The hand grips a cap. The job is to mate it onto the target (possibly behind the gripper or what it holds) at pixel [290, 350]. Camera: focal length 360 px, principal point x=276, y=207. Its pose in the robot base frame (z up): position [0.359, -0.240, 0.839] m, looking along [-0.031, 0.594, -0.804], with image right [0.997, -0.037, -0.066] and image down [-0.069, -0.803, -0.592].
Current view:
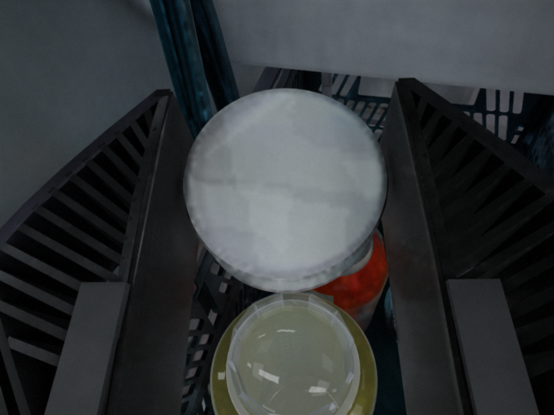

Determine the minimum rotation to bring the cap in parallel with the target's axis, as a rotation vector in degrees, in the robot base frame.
[-16, 1, 0]
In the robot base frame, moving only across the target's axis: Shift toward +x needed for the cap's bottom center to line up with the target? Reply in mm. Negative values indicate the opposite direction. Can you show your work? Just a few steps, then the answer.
Move to the right ≈ -2.6 mm, along [1.00, 0.03, 0.00]
Move away from the viewer ≈ -22.7 mm, along [-0.03, 1.00, 0.00]
x: -2.6 × 1.0 + -22.7 × -0.03 = -1.9 mm
Answer: -1.9
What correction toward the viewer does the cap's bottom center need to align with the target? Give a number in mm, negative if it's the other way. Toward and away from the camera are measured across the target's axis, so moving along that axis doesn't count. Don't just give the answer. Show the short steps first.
Bottom at x=287, y=203, target at x=290, y=350
Gap along the axis ≈ 34.4 mm
Pushed straight on, it lands at x=292, y=271
Its miss has a component of 77.7 px away from the viewer
Scale that way ≈ 3.42 px/mm
Offset = 77.7 / 3.42 = 22.7 mm
Answer: +22.7
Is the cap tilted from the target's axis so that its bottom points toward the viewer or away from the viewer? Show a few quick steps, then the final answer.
Bottom at x=287, y=203
10 mm back along its center line: x=285, y=186
If it were straight, that would be at x=285, y=174
The difference has a component of 10.3 px toward the viewer
At about 3.76 px/mm, that's 10.3 / 3.76 = 2.7 mm
Its tail end leans asin(2.7 / 10) = 16° that way, so its bottom points away from the viewer
Answer: Away
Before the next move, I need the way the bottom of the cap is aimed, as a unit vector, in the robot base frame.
[0.01, 0.27, -0.96]
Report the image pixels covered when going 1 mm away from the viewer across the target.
3.9
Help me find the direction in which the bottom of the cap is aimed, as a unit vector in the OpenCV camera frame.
[0.06, 0.35, 0.94]
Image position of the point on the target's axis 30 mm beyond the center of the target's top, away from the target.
x=285, y=309
